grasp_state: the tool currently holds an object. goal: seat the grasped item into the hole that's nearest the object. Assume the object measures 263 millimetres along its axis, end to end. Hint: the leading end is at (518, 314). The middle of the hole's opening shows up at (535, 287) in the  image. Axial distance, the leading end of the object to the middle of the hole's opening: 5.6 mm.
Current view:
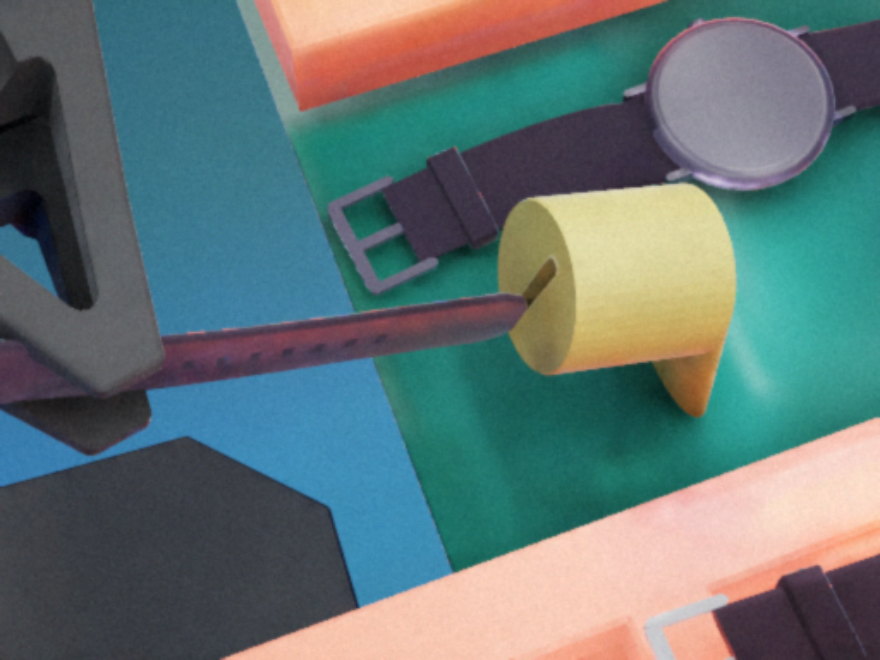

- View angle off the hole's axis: 64°
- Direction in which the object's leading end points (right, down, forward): [0.93, -0.09, 0.37]
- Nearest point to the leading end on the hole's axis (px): (510, 290)
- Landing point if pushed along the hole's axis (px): (543, 311)
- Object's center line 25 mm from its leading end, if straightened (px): (404, 328)

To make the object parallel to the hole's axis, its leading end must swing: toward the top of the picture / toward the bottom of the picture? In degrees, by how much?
1° up

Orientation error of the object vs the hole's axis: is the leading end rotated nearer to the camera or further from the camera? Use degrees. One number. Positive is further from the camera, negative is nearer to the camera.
-1

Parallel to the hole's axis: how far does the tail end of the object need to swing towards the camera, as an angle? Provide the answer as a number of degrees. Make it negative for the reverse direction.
1

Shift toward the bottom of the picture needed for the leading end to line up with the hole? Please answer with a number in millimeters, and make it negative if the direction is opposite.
-5.2

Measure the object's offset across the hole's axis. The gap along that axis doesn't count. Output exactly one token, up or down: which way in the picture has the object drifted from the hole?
down

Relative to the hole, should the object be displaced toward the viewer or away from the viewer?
Away from the viewer

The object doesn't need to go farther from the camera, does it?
Yes, it does.
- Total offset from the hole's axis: 5.6 mm
